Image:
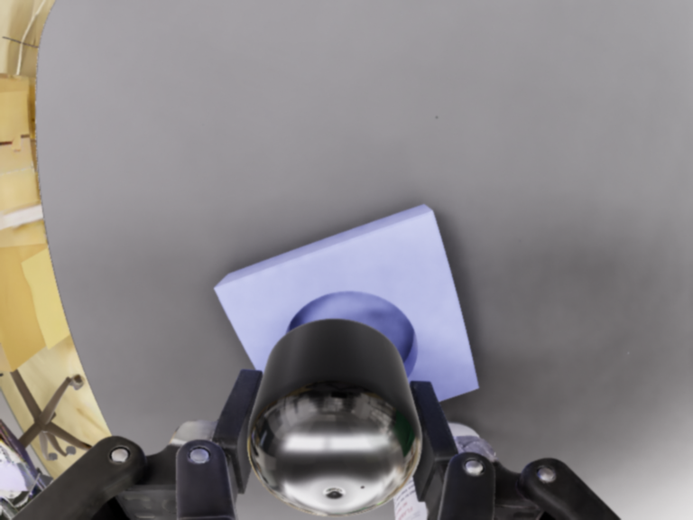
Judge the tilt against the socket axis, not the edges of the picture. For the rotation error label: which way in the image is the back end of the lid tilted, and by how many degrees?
Right, 3.3°
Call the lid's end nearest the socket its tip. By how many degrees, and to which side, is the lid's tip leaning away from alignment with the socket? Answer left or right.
3.3 degrees, left
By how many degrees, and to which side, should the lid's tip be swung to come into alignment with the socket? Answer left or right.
3.3 degrees, right
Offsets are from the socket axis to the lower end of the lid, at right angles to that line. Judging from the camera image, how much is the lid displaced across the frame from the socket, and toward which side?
5.2 mm toward the left
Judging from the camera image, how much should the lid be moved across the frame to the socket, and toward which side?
5.2 mm toward the right
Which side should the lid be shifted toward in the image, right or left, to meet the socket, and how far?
Right, 5.2 mm
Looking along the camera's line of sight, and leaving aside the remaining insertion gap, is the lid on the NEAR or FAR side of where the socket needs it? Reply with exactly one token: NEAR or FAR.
FAR
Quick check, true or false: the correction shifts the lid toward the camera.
True
